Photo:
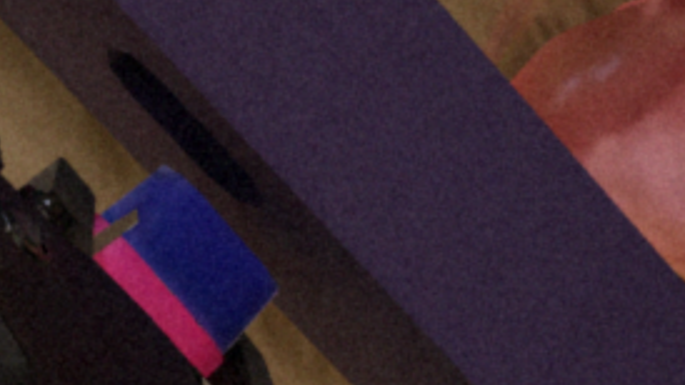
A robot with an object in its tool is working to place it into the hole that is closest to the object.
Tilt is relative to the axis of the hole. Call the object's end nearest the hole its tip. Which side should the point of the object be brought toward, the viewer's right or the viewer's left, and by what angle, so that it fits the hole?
The viewer's left, 2.4°

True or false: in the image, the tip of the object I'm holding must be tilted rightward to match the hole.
False
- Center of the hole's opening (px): (184, 129)
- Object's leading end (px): (219, 230)
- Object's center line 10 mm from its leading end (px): (165, 281)
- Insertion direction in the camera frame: [0.69, -0.71, 0.15]
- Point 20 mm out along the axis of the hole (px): (79, 235)
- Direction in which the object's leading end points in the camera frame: [0.72, -0.68, 0.15]
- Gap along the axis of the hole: 6.3 mm
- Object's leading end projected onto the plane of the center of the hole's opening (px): (252, 196)
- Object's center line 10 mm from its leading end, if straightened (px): (168, 283)
